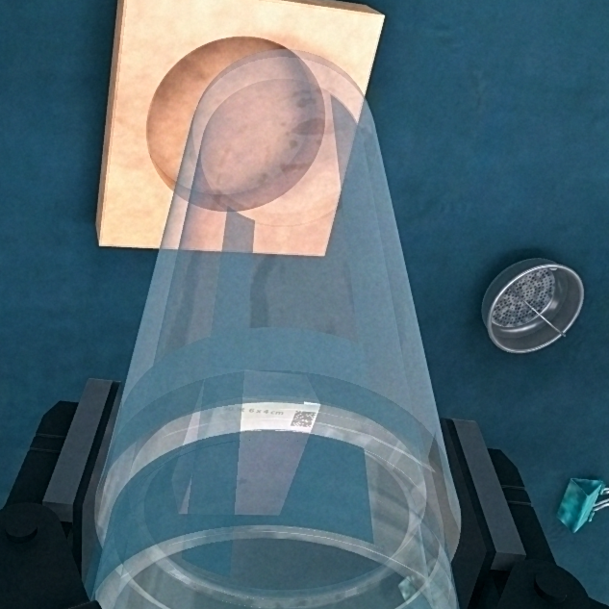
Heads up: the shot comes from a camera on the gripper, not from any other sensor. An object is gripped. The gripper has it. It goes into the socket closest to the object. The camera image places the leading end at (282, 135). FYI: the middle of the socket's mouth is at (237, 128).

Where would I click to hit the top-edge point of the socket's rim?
(237, 36)
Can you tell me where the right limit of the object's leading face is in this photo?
(372, 139)
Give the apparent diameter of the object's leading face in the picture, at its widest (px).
180 px
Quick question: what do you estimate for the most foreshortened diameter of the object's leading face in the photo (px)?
164 px
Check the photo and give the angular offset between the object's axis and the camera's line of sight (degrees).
25°
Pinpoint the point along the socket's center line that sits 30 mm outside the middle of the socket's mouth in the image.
(257, 158)
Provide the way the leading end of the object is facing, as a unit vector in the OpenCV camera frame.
[0.05, -0.55, 0.83]
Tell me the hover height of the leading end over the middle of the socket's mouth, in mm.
11.1 mm
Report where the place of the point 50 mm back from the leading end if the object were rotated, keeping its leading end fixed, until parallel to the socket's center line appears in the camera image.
(326, 191)
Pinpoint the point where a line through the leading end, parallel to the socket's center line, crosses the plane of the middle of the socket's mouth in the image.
(274, 125)
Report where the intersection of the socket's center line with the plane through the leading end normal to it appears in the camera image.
(244, 139)
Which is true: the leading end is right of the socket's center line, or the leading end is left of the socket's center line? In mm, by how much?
right, 14.2 mm
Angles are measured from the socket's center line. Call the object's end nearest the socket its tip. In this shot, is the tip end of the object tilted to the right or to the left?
It's tilted to the right.
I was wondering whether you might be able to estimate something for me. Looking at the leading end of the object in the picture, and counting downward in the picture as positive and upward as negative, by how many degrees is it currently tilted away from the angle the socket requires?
-5°
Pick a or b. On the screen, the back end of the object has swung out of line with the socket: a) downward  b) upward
a
